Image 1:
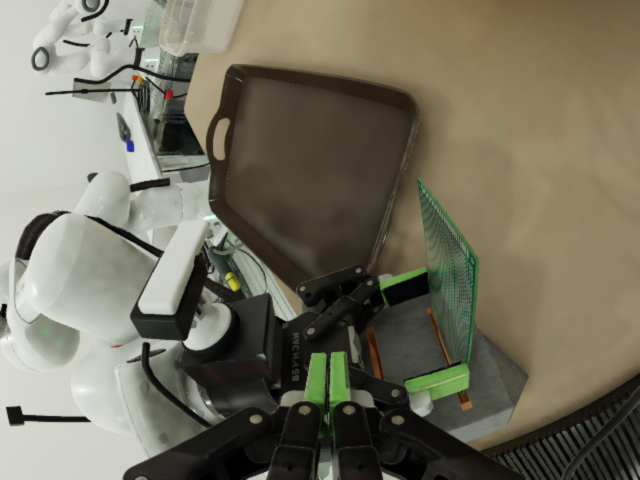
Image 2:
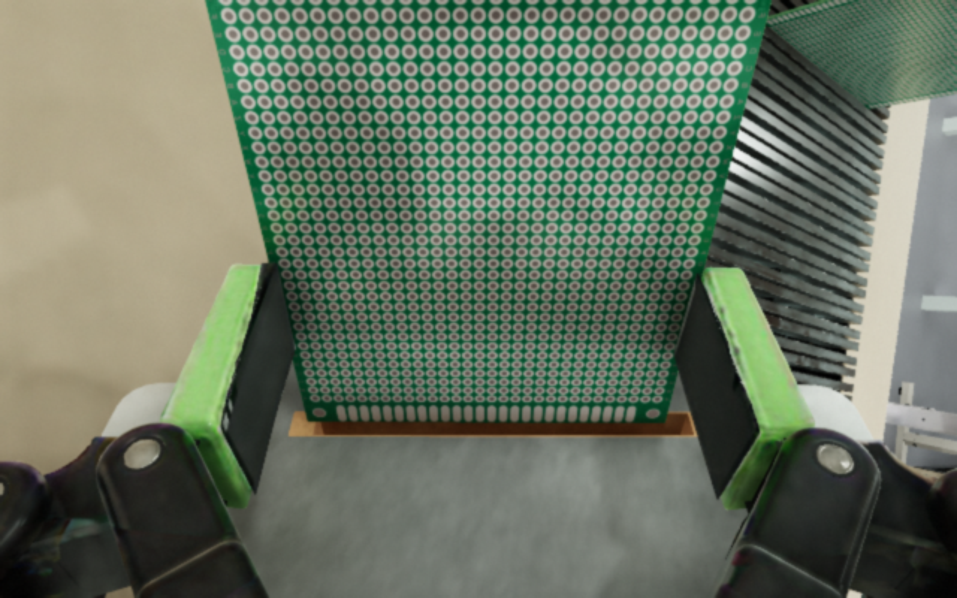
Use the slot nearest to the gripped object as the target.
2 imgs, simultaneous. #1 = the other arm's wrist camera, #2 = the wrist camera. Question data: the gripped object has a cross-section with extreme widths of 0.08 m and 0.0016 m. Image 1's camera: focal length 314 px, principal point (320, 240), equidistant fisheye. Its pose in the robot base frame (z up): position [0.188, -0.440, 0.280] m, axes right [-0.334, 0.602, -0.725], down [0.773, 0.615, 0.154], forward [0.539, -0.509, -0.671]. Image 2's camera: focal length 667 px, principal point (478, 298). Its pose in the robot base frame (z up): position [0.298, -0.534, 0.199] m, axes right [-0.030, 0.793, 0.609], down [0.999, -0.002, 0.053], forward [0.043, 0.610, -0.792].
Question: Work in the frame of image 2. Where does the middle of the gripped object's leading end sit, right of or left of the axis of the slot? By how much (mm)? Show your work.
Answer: Leading end at (485, 420), slot at (503, 424)
Gap along the axis ≈ 1.0 mm
Pushed straight in, it lands at (485, 422)
Its miss has a component of 17.3 px left
Scale that way ≈ 4.44 px/mm
Offset = 17.3 / 4.44 = 3.9 mm
So: left, 3.9 mm
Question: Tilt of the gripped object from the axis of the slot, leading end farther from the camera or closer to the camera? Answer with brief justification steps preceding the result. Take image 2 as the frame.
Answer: If it were straight, the gripped object would be seen about 38° from end-on
It's seen about 41° from end-on
Its tail end leans 41 - 38 = 3° farther from the camera, so its leading end points closer to the camera
So: closer
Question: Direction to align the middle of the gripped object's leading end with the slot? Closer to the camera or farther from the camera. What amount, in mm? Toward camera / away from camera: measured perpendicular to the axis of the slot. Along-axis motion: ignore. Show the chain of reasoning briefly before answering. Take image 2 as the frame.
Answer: Image 2: leading end at (485, 420), slot at (503, 424)
Image 1: leading end at (446, 348), slot at (447, 353)
Let g be the gap along the axis, d the offset away from image 2's camera, and s the offset to the right in image 2
s ≈ -3.9 mm
In image 2 it looks 0.7 mm out along the axis: 0.61 g + 0.8 d + 0.02 s = 0.7
In image 1 it looks -0.6 mm across the axis (right is positive): 0.98 d + 0.2 s = -0.6
Solving: g = 1.0 mm, d = 0.2 mm
So: closer, 0.2 mm
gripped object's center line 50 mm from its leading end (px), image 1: (447, 305)
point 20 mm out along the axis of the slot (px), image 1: (446, 338)
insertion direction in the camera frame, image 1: [0.35, 0.77, 0.54]
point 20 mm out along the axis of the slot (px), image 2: (505, 364)
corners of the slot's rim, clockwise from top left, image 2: (317, 412), (688, 413), (694, 435), (312, 435)
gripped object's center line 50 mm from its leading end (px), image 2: (486, 231)
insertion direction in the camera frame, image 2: [0.00, 0.74, 0.67]
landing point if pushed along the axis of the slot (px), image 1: (446, 349)
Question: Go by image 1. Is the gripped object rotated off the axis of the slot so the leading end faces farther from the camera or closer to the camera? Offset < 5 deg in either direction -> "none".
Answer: none
